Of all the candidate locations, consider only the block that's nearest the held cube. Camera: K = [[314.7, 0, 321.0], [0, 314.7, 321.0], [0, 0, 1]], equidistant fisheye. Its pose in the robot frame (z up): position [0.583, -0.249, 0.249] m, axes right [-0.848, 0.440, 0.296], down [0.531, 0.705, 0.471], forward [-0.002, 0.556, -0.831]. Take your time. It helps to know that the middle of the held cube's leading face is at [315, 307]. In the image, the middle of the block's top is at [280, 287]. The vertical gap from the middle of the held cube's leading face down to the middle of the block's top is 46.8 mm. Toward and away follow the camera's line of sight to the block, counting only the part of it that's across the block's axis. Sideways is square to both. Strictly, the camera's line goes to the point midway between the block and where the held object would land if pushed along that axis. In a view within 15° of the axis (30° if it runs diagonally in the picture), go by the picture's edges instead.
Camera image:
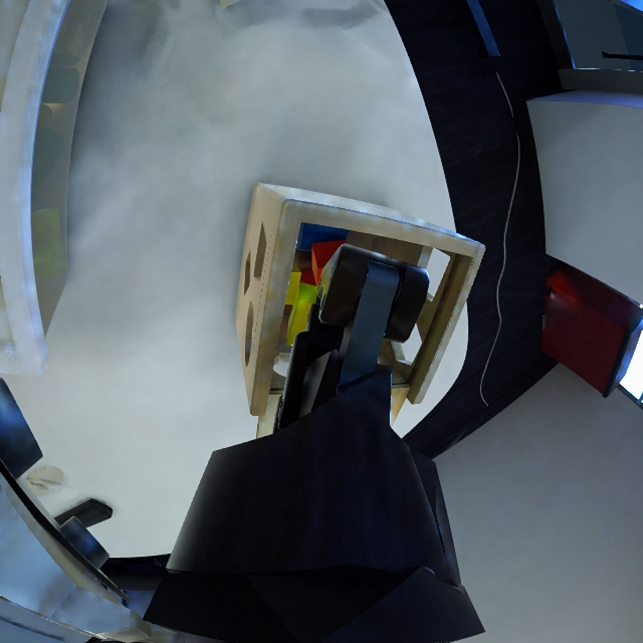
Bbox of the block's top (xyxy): [260, 268, 301, 305]
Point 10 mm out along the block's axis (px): [283, 292]
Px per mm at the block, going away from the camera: 1.1
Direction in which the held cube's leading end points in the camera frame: [-0.04, -0.46, 0.89]
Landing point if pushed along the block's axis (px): [299, 282]
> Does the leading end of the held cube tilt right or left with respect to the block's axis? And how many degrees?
Right, 13°
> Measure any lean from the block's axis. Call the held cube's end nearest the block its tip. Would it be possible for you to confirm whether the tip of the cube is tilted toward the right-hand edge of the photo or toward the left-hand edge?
It is tilted toward the right-hand edge.
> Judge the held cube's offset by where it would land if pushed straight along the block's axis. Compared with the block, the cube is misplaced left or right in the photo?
Right
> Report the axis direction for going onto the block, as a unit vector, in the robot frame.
[0.00, 0.00, -1.00]
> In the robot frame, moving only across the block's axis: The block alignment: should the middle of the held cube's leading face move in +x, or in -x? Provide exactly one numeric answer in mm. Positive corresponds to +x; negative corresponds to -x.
14.6
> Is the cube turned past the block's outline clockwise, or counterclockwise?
clockwise
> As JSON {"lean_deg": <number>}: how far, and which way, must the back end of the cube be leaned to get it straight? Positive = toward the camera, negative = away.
{"lean_deg": -8}
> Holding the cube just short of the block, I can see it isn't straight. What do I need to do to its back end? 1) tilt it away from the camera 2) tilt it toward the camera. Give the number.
1
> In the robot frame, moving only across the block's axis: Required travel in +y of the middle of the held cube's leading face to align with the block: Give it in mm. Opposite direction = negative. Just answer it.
-4.4
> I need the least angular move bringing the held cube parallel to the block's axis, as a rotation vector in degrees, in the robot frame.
[-9, -12, 0]
